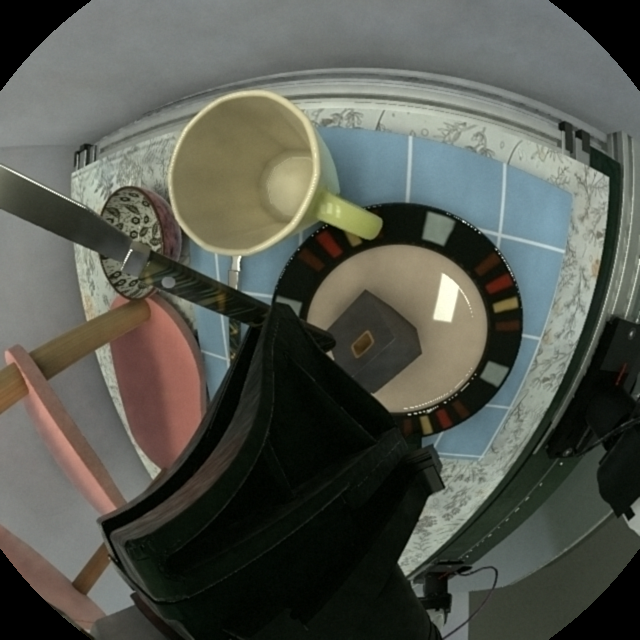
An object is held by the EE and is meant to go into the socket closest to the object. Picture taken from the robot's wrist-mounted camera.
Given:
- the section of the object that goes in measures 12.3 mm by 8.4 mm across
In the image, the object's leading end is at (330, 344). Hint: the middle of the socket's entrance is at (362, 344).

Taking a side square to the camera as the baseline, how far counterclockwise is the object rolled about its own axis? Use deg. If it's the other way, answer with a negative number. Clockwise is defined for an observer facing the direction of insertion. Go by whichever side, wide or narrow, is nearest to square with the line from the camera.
-34
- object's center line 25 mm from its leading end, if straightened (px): (299, 331)
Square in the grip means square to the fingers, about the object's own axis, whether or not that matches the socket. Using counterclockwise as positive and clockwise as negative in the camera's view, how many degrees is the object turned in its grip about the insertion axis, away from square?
+8°
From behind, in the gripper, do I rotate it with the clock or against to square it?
with
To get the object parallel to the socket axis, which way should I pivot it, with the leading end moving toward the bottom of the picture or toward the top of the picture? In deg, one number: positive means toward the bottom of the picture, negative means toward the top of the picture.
0
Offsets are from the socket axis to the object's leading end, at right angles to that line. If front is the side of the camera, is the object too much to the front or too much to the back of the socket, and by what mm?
Too much to the back, 2.7 mm.
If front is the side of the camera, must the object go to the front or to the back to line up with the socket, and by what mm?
To the front, 2.7 mm.
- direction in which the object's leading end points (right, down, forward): [0.62, 0.31, 0.72]
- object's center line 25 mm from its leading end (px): (304, 333)
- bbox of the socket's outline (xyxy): [352, 331, 372, 357]
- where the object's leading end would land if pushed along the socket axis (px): (354, 354)
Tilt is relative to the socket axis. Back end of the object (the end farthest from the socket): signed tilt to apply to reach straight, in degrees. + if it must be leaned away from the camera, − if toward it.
12°
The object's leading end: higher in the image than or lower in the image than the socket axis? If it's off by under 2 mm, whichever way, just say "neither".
lower
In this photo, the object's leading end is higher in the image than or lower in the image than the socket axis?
lower
